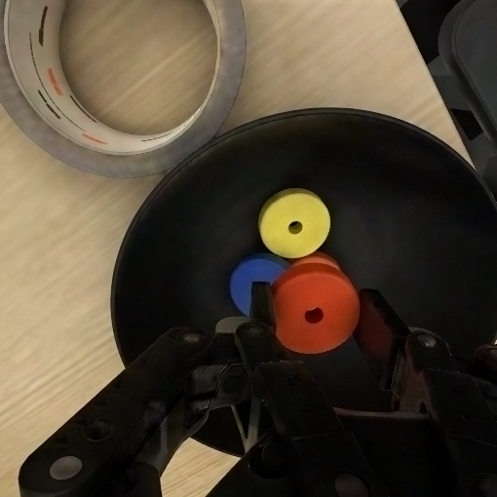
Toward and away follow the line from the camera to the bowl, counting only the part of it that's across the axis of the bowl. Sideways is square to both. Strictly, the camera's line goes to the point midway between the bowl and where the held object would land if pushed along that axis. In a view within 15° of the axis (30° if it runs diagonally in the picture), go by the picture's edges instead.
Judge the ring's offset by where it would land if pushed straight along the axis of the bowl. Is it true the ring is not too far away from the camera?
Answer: Yes
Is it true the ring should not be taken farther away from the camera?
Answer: No
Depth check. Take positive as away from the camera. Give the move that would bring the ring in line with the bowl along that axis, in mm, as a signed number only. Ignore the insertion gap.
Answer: +10.0
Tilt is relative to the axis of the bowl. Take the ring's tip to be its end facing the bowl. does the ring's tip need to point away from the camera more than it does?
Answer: no
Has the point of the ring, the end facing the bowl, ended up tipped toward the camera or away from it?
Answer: Away from it
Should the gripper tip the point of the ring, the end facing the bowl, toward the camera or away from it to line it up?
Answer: Toward the camera
